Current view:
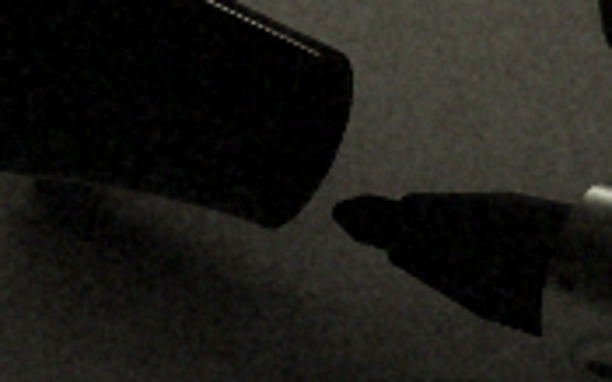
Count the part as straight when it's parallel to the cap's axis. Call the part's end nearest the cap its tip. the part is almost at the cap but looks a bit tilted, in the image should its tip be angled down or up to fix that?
its tip should be angled up.
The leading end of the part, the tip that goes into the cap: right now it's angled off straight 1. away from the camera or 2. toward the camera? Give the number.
1
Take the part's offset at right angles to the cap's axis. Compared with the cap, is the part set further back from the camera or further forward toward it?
Further back
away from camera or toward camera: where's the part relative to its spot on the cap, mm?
away from camera, 2 mm
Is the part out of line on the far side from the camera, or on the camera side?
On the far side from the camera, 2 mm.
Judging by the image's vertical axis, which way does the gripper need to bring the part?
Up
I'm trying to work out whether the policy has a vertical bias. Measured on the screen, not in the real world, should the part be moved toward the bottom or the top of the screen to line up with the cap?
Top
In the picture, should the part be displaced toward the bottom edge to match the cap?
No
